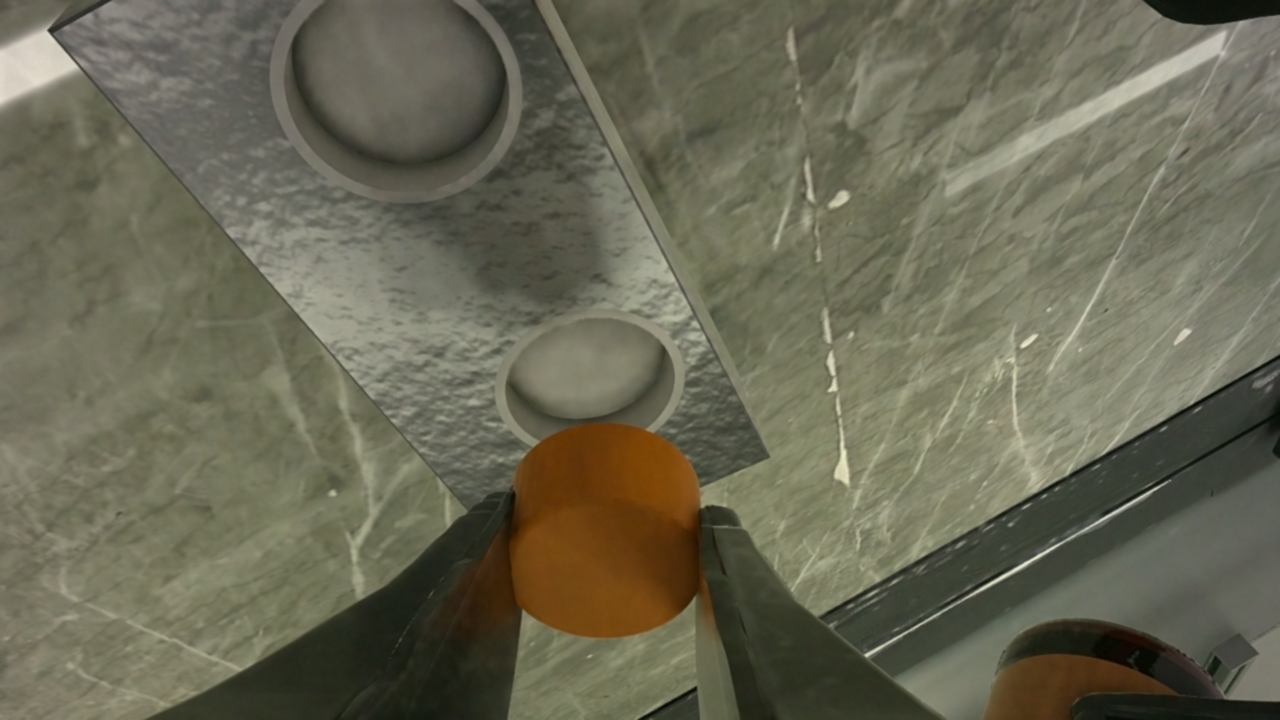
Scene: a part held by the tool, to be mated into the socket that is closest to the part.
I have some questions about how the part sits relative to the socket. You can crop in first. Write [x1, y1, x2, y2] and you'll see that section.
[370, 200, 890, 720]
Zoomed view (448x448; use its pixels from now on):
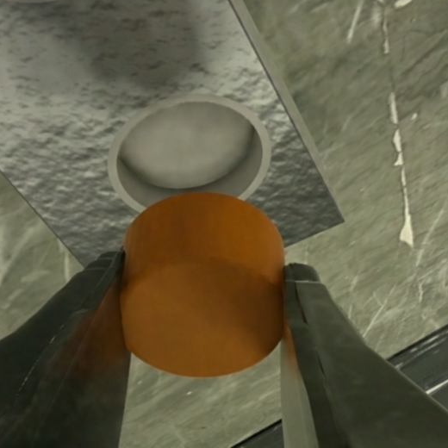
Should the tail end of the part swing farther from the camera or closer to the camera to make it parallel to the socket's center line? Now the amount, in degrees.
farther, 5°
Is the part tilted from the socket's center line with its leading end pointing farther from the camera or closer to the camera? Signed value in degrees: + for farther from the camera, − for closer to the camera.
5
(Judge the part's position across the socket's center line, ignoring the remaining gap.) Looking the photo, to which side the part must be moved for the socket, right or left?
Right
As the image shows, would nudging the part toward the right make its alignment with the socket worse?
No
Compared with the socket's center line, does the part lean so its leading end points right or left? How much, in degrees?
right, 8°
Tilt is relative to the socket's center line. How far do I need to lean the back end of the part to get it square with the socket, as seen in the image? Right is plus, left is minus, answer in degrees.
8°
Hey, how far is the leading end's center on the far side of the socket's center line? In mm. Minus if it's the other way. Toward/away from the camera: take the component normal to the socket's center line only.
-8
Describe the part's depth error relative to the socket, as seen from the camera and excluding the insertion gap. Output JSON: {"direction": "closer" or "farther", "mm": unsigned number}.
{"direction": "closer", "mm": 8}
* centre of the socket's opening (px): [190, 161]
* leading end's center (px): [202, 256]
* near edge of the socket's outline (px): [179, 102]
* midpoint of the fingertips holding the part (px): [199, 242]
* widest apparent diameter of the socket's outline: 147 px
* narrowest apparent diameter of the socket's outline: 113 px
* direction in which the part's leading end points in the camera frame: [-0.01, -0.56, 0.83]
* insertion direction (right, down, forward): [-0.16, -0.61, 0.78]
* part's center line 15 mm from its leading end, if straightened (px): [215, 324]
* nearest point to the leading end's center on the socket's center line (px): [214, 285]
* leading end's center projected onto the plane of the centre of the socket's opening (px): [179, 133]
